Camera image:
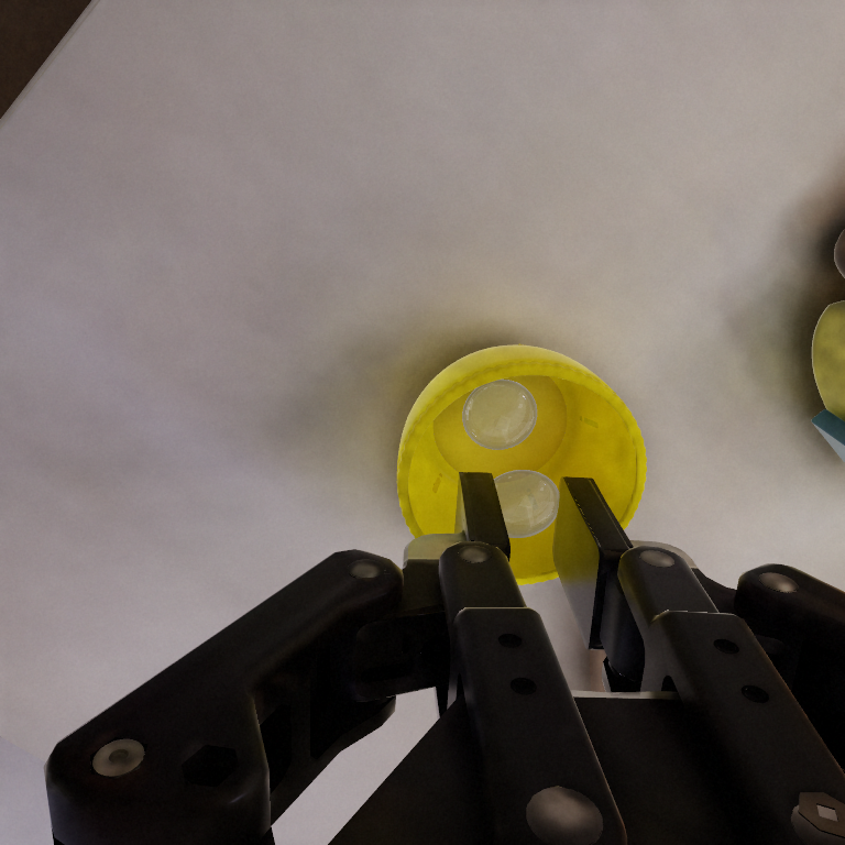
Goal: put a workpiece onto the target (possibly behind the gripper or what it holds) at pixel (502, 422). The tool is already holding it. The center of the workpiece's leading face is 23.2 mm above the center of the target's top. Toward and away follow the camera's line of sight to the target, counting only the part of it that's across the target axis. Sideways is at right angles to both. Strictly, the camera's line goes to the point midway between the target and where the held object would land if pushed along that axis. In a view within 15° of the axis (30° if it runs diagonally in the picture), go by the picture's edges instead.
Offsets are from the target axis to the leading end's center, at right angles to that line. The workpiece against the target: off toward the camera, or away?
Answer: away
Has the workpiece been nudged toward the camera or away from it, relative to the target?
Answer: Away from it
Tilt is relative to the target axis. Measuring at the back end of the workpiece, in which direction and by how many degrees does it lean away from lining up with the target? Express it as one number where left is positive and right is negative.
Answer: +8.3°
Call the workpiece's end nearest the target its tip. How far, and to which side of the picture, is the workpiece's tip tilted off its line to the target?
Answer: 8.3° to the right
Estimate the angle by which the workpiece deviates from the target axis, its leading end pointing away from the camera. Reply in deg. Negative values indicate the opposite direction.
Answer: -13.4
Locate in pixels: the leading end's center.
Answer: (518, 496)
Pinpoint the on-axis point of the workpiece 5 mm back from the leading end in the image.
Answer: (520, 512)
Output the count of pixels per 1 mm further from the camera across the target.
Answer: 3.5
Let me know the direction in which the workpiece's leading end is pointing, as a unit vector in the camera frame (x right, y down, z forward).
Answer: [-0.01, -0.64, 0.77]
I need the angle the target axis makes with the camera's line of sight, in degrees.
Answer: 26.3°
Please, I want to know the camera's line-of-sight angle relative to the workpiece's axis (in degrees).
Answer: 46.1°
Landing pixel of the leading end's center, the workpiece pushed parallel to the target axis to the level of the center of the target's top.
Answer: (502, 452)
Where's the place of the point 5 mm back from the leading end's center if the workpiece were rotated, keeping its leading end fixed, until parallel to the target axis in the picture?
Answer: (522, 507)
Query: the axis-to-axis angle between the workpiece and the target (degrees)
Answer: 15.7°
